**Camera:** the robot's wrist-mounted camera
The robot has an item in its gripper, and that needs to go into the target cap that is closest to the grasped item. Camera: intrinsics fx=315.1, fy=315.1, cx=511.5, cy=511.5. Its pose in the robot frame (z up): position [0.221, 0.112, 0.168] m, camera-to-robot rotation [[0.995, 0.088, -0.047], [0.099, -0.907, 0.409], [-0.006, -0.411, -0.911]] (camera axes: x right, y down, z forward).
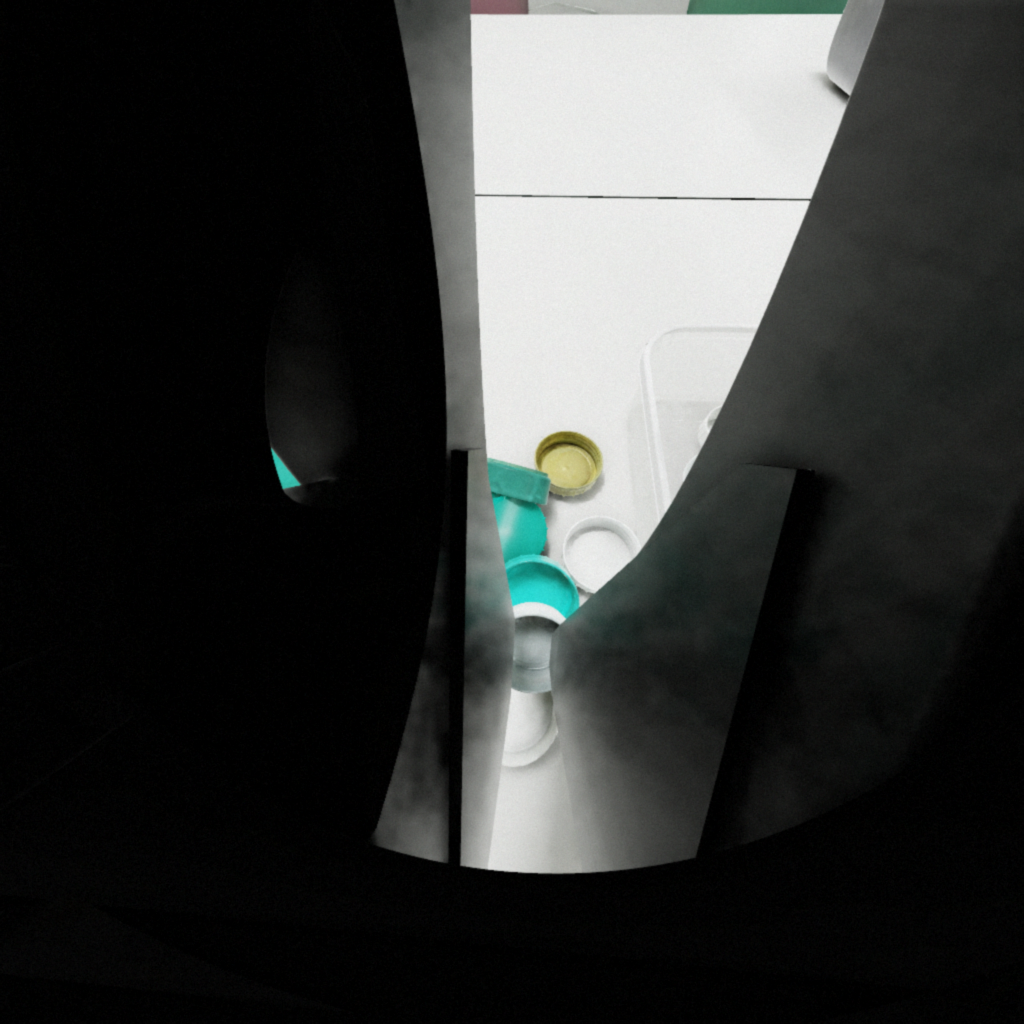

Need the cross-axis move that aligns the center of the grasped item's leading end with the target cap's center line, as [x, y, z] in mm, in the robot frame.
[0.3, -4.0, -3.0]

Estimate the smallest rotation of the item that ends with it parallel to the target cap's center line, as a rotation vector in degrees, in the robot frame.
[0, 0, 0]

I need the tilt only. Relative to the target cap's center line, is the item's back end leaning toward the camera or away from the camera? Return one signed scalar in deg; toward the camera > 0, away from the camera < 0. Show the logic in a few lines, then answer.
Leading end at (532, 635)
10 mm back along its center line: (532, 654)
If it were straight, that would be at (532, 654)
The difference has a component of 0.2 px toward the camera
At about 2.87 px/mm, that's 0.2 / 2.87 = 0.1 mm
Its back end leans asin(0.1 / 10) = 1° that way, so its leading end points away from the camera
=> 1

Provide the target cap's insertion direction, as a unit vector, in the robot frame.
[0.00, 0.60, -0.80]

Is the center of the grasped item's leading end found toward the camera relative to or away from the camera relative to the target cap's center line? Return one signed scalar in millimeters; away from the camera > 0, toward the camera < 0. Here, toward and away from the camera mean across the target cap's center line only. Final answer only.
-5.0

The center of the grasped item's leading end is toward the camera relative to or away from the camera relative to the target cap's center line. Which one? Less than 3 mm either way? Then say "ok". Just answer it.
Toward

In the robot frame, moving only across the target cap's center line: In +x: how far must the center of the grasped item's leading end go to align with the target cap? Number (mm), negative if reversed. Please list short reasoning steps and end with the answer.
Move right ≈ -0.2 mm, along [1.00, 0.07, 0.05]
Move away from the camera ≈ 5.0 mm, along [0.09, -0.80, -0.59]
x: -0.2 × 1.0 + 5.0 × 0.09 = 0.2 mm
=> 0.2

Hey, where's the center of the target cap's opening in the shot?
(532, 605)

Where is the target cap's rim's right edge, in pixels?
(578, 606)

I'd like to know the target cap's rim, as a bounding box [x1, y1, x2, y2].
[488, 562, 577, 645]

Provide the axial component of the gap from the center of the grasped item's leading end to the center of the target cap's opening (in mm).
29.5 mm

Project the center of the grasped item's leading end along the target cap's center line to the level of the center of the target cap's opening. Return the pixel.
(532, 594)

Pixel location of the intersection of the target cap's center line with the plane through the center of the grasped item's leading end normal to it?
(532, 648)
